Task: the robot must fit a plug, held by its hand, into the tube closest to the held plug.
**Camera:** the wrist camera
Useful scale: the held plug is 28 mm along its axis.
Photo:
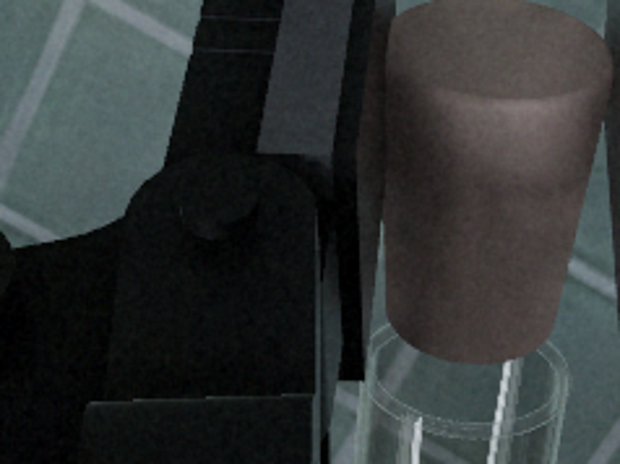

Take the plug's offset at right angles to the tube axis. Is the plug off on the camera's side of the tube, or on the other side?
the other side

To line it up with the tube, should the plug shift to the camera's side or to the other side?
the camera's side

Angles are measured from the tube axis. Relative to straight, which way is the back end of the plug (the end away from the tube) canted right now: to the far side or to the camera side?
Camera side

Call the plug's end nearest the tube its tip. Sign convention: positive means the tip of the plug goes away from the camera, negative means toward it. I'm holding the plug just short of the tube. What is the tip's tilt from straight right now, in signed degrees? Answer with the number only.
2.8

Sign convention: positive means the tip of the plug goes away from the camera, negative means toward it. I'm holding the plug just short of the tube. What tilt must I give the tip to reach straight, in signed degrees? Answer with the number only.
-2.8
